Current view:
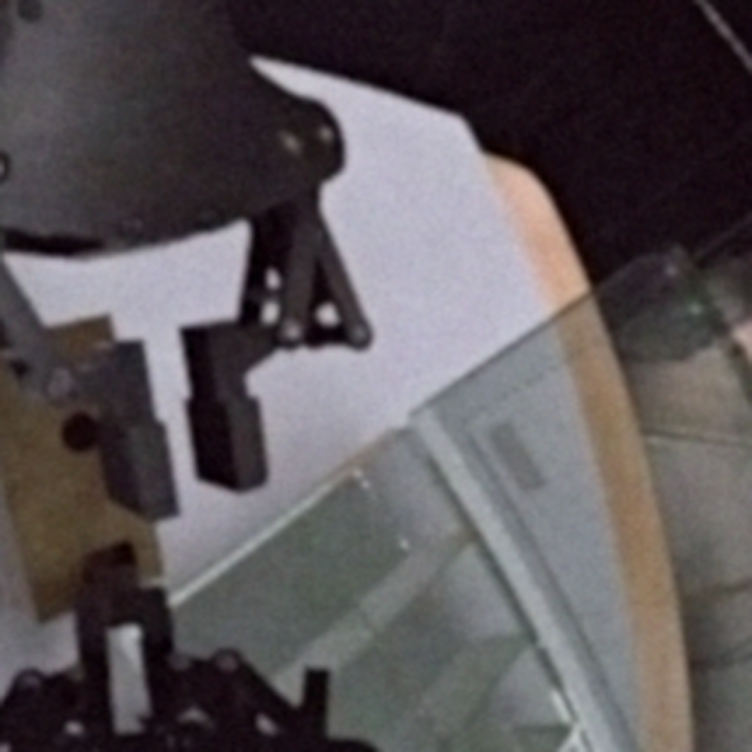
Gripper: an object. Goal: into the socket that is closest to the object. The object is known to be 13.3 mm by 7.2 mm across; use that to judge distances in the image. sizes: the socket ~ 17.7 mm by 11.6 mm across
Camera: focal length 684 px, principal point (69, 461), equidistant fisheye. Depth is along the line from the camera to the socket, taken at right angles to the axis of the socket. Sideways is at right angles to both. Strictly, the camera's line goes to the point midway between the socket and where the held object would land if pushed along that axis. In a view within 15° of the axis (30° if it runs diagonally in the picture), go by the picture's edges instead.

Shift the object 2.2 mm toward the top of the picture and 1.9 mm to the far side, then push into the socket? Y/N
No. Tilt the object's rear end 22° toward the top of the picture and 16° to the far side, pivoting on its leading end. Twist it 4° counterclockwise, as seen from its rear end. Then make that move, and slide it straight in.

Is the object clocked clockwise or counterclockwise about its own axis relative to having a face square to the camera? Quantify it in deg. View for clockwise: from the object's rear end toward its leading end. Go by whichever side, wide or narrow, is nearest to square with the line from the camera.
0°
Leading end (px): (117, 577)
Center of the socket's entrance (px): (110, 565)
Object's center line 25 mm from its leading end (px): (122, 623)
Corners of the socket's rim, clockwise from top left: (78, 556), (132, 537), (139, 573), (87, 593)
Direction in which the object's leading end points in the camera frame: [0.01, -0.29, 0.96]
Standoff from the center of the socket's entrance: 9.7 mm
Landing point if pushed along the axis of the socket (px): (101, 569)
